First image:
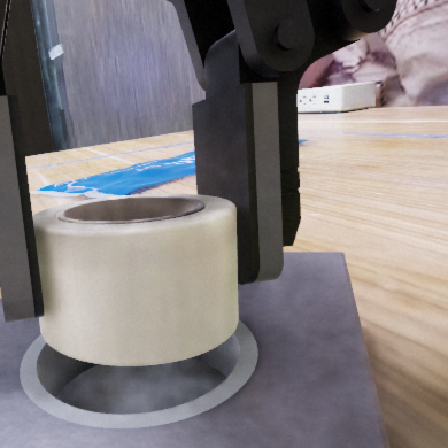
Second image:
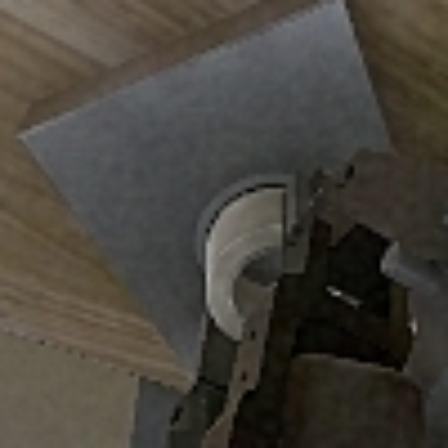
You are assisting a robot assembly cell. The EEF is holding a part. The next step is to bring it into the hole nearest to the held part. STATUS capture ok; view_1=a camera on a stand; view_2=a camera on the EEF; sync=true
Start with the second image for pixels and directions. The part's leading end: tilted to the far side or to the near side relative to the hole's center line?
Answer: far side

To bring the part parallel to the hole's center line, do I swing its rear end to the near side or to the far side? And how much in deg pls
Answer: far side, 5°

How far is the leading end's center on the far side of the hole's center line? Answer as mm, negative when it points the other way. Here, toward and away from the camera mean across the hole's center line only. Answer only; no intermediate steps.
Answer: -2

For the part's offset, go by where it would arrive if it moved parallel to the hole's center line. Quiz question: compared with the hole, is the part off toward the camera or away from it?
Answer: Toward it

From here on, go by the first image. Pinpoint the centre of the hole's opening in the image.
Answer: (135, 347)

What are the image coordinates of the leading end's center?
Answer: (137, 318)

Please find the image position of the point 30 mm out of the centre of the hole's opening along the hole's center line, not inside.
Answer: (116, 205)

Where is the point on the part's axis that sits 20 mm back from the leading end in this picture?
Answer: (131, 223)

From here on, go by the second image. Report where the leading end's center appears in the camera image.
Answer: (276, 249)

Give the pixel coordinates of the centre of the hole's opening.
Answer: (275, 243)

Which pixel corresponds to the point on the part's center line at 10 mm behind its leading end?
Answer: (278, 267)

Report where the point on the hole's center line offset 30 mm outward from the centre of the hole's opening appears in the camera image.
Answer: (283, 307)

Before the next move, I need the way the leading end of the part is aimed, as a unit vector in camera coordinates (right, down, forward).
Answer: [-0.09, -0.56, 0.82]

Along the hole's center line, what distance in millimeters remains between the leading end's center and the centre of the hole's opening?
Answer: 6 mm

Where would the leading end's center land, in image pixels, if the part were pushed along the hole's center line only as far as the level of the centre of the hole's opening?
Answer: (274, 238)

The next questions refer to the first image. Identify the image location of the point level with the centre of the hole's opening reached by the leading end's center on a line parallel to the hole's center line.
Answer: (140, 343)
